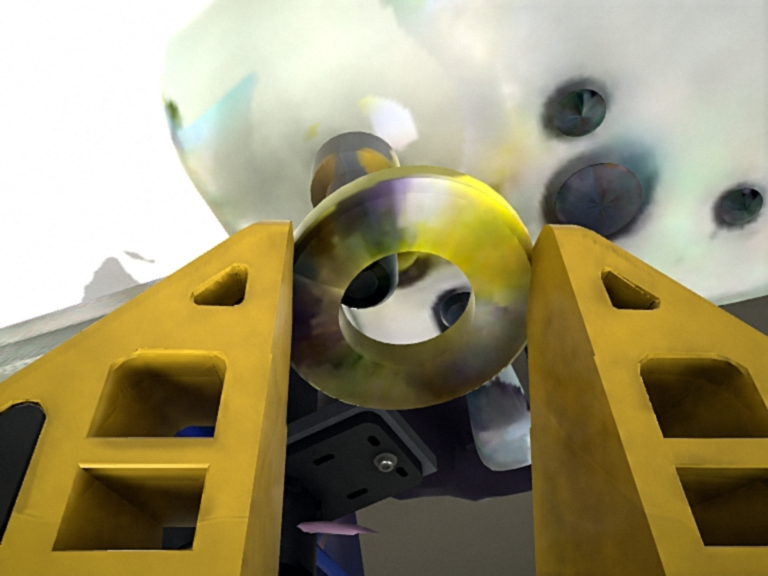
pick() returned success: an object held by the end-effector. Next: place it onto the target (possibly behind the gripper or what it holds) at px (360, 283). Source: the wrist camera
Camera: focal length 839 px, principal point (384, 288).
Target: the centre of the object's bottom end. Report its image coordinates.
(402, 288)
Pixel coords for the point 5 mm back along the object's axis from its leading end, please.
(404, 308)
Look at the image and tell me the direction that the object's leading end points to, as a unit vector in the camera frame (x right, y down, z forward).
[-0.04, -0.53, 0.85]
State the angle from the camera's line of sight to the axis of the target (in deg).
37.2°
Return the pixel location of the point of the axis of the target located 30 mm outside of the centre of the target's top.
(364, 443)
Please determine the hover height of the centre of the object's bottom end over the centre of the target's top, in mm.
4 mm
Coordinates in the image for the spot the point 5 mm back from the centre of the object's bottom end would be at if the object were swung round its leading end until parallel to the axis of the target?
(405, 311)
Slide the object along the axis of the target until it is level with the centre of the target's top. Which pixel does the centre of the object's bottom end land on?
(401, 270)
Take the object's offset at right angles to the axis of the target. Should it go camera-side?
No.
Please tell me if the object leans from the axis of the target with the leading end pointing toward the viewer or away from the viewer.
away
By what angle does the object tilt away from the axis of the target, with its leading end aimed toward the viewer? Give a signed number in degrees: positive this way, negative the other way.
-5.7
